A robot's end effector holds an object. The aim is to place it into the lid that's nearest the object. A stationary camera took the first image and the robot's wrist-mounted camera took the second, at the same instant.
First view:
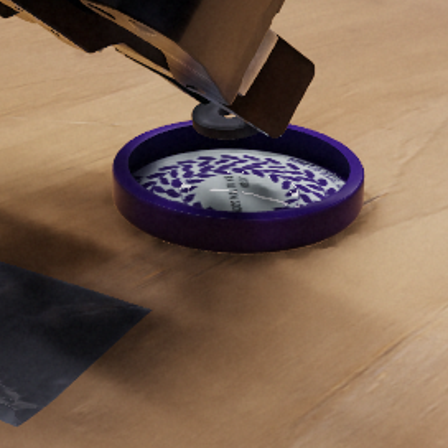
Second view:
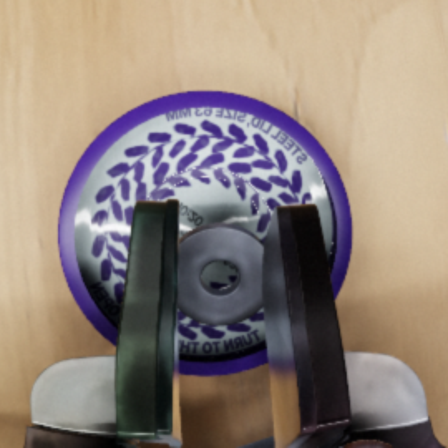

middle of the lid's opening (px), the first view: (241, 164)
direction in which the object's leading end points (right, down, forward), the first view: [0.01, 0.83, 0.55]
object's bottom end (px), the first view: (233, 120)
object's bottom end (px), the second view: (219, 272)
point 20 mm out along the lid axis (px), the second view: (215, 256)
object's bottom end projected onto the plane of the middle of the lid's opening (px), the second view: (213, 259)
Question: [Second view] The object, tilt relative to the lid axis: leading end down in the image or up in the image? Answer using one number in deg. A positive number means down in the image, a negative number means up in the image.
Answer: -9
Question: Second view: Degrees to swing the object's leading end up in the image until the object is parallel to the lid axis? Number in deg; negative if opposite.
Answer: -9
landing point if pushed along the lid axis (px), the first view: (231, 170)
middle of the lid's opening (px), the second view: (207, 239)
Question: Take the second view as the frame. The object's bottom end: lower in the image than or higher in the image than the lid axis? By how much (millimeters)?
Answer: lower, 4.4 mm
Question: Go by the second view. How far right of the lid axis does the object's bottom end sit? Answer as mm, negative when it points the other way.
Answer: 1.2
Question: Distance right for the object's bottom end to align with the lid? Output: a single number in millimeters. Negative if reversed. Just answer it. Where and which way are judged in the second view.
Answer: -1.2
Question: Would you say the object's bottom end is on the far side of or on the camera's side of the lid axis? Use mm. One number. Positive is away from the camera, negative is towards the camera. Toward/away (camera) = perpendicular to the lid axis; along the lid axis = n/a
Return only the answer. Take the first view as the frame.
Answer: -3.9
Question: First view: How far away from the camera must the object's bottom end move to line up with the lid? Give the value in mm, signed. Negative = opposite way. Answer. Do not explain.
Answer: 3.9
